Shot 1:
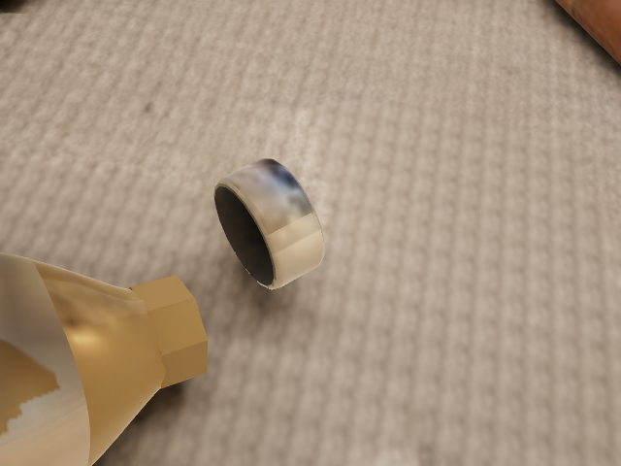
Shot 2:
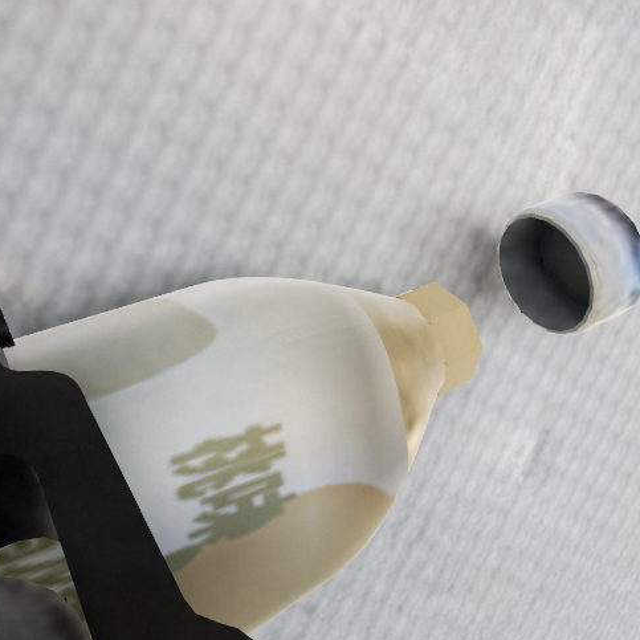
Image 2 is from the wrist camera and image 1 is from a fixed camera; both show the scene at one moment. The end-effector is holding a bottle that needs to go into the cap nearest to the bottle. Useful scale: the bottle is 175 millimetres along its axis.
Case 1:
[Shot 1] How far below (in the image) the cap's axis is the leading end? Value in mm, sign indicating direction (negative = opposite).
14.5
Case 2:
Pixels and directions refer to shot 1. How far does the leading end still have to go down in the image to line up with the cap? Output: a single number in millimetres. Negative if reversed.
-14.5
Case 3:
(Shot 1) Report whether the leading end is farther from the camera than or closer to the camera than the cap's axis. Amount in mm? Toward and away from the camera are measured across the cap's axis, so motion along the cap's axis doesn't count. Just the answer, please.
Farther, 6.3 mm
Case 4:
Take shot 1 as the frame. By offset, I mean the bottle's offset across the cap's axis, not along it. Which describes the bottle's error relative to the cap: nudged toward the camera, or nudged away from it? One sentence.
It's nudged away from the camera.
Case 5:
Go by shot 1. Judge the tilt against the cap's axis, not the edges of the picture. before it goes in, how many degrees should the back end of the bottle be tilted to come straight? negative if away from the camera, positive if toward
-10°
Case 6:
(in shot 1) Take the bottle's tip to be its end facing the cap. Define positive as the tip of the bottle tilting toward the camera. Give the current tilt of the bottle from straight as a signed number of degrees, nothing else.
-10
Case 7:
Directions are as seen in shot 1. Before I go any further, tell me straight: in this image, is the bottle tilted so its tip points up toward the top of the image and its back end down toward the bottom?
No
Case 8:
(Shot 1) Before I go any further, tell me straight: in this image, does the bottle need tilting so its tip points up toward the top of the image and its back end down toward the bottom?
Yes
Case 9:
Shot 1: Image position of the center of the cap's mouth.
(243, 236)
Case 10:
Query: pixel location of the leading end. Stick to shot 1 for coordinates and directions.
(184, 326)
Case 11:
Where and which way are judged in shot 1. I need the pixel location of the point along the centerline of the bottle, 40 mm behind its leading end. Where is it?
(40, 371)
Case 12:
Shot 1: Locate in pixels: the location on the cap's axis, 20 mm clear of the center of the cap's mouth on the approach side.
(181, 268)
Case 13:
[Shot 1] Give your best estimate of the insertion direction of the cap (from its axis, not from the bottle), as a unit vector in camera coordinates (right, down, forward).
[0.82, -0.44, 0.37]
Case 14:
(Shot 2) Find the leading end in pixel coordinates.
(439, 332)
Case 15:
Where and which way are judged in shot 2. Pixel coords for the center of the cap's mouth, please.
(540, 275)
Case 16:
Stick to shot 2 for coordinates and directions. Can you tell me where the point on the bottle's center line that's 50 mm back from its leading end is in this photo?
(286, 403)
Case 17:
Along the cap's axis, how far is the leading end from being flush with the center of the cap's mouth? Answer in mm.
25.7 mm
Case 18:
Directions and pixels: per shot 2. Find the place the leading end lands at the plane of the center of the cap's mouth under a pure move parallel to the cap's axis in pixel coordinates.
(514, 300)
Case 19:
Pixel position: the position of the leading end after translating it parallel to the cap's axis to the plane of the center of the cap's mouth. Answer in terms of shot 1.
(261, 283)
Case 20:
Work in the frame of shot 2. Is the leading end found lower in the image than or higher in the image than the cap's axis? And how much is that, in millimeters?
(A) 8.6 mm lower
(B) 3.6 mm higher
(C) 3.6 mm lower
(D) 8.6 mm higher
C
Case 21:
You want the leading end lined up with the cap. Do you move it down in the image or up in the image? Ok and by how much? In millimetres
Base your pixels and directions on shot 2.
Up, 3.6 mm
